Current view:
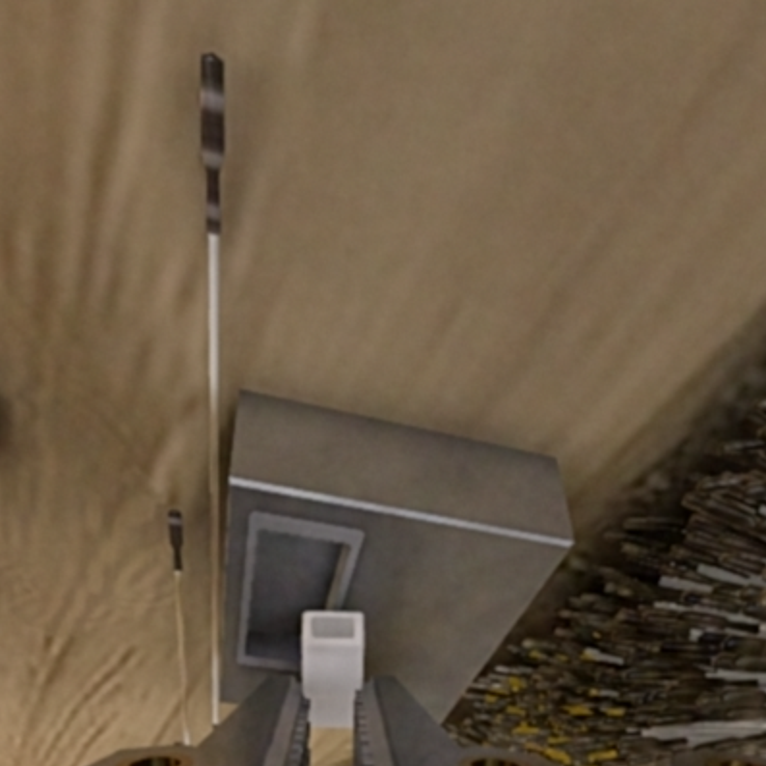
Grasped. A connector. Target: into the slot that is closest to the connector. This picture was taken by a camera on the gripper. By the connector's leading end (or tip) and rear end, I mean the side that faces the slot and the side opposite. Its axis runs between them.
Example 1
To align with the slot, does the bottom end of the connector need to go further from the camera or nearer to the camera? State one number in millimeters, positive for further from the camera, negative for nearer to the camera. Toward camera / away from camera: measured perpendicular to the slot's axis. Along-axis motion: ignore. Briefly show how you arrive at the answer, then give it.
Leading end at [332, 660], slot at [291, 607]
Gap along the axis ≈ 3.4 mm
Pushed straight in, it lands at [333, 645]
Its miss has a component of 36.4 px further from the camera
Scale that way ≈ 3.66 px/mm
Offset = 36.4 / 3.66 = 9.9 mm
=> -9.9
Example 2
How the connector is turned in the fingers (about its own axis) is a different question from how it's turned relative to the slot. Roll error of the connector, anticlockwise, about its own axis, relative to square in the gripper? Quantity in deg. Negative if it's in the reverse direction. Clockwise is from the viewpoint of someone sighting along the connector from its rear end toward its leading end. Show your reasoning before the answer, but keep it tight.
Across its leading end, its midline runs from [306, 660] to [359, 660]
Square in the fingers, that would run from [306, 660] to [359, 660]
So it's rolled about 0°
=> 0
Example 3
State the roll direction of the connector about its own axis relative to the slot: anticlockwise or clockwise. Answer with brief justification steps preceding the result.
Across its leading end, its midline runs from [306, 660] to [359, 660]
Matched to the slot, that would run from [306, 656] to [358, 664]
So it's rolled about 11° anticlockwise
=> Anticlockwise
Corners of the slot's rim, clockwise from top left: [257, 527], [352, 544], [316, 665], [243, 655]
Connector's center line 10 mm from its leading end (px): [332, 706]
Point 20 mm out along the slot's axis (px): [286, 707]
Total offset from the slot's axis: 12.6 mm
